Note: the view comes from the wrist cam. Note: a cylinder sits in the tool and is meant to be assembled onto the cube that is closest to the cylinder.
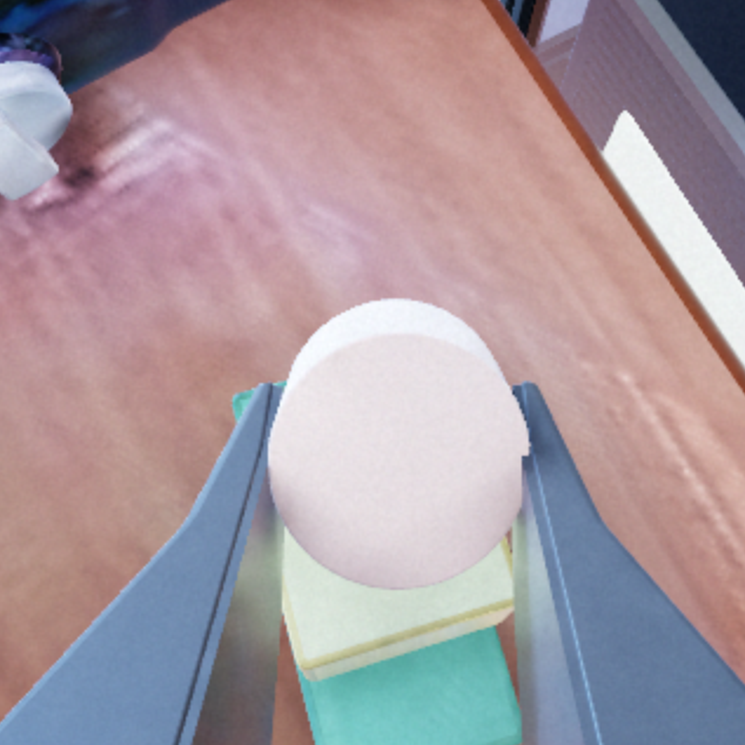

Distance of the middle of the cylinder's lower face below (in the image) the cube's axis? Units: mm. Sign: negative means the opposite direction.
-14
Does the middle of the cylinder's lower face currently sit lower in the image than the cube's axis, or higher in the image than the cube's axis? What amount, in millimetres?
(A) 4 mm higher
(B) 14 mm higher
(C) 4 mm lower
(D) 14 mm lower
B
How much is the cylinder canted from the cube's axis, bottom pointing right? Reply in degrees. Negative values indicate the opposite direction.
0
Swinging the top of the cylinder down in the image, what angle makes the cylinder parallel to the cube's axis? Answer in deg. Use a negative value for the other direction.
-24
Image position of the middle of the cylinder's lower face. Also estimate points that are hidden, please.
(395, 409)
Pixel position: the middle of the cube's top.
(383, 529)
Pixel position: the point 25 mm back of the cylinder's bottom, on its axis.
(399, 452)
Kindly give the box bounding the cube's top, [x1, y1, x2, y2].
[240, 392, 528, 676]
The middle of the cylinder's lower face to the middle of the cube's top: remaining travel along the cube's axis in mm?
Hard to tell from nearly end-on: probably 0 to 18 mm. A side view would settle it.
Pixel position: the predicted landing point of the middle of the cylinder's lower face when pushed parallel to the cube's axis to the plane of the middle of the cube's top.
(392, 426)
